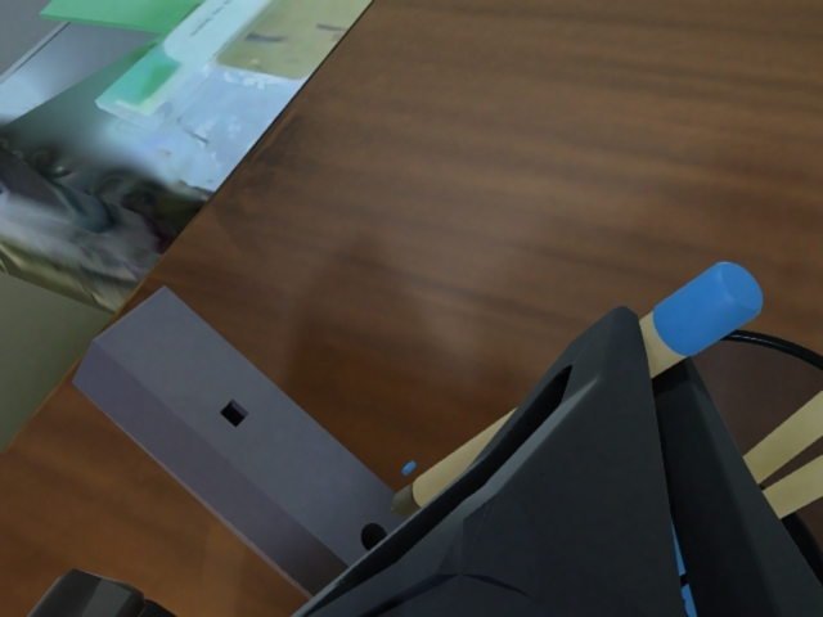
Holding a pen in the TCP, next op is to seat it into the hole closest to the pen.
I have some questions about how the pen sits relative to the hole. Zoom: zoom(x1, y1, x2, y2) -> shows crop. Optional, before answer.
zoom(280, 400, 480, 600)
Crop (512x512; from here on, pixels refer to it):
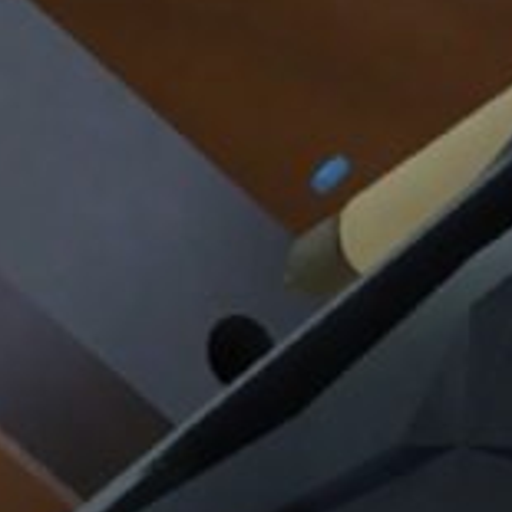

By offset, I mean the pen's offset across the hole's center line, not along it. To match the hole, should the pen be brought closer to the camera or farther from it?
Farther

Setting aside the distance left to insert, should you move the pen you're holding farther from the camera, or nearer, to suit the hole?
Farther

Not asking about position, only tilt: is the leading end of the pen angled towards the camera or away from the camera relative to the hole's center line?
Away
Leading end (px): [287, 287]
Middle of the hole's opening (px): [242, 354]
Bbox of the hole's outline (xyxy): [207, 315, 276, 393]
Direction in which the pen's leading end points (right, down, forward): [-0.45, 0.49, 0.75]

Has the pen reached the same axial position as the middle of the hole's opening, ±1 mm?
No
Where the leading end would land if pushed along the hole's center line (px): [199, 344]
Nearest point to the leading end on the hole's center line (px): [331, 298]
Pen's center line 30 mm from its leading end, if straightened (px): [454, 178]
